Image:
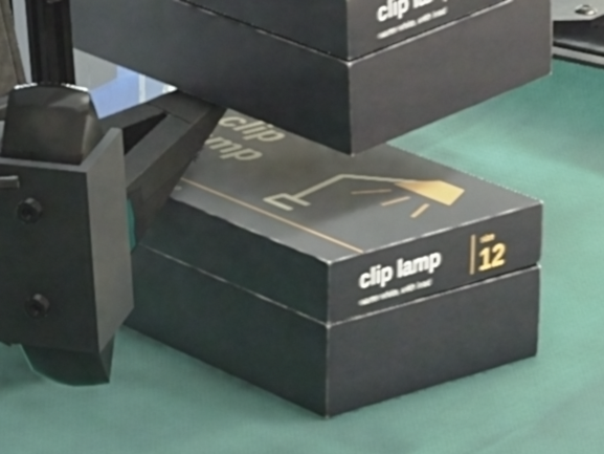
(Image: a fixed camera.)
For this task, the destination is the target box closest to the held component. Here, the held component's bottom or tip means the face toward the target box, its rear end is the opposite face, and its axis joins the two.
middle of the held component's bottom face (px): (297, 58)
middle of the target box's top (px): (292, 172)
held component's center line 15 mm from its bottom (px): (296, 14)
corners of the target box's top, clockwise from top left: (48, 143), (260, 94), (546, 202), (329, 259)
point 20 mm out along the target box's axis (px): (293, 112)
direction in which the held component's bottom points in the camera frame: [0.02, 0.89, 0.45]
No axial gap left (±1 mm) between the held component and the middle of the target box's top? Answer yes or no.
no
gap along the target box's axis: 31.7 mm
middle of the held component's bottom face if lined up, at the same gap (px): (293, 76)
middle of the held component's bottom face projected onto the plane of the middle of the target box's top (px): (296, 152)
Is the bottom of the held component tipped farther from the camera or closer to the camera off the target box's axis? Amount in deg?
farther, 5.5 deg
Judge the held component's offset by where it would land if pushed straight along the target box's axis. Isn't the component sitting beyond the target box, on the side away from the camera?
Yes
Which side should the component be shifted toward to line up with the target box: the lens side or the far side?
the lens side
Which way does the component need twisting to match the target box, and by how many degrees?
Clockwise, 3.8°
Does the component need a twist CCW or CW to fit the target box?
It needs a 3.8° twist CW.
